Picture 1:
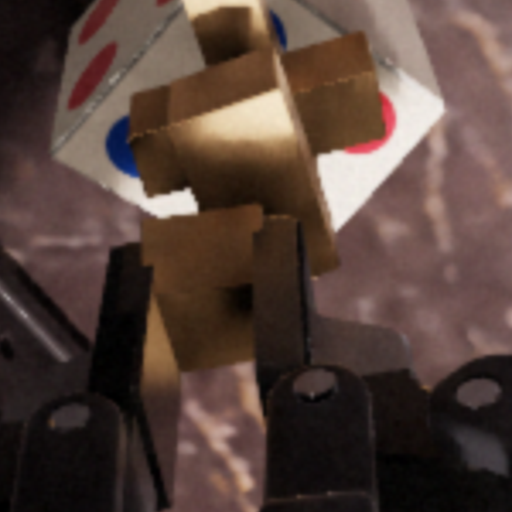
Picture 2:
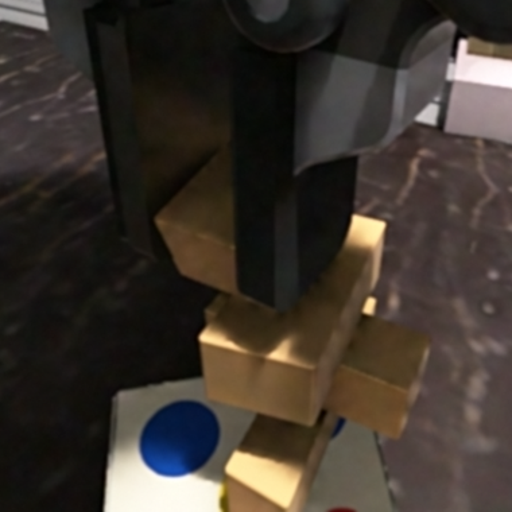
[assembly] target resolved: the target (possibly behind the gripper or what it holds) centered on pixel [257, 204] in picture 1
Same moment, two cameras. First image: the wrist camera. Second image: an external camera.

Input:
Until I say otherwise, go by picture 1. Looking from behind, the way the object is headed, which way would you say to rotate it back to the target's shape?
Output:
Counterclockwise.

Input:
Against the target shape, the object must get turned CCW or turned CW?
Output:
CCW

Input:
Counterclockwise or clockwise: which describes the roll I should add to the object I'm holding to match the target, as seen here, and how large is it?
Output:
Counterclockwise, 4.1°.

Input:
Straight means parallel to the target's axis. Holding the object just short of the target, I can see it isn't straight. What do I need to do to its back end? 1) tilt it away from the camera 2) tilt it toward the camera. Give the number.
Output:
2

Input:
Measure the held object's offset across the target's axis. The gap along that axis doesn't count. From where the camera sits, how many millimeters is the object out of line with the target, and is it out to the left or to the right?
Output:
6.8 mm, to the left

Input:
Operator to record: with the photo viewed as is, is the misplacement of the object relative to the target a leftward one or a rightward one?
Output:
Leftward

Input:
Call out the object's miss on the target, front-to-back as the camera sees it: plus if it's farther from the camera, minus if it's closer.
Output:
+3.8 mm

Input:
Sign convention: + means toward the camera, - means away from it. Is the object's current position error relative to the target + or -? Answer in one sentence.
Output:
The error is -.
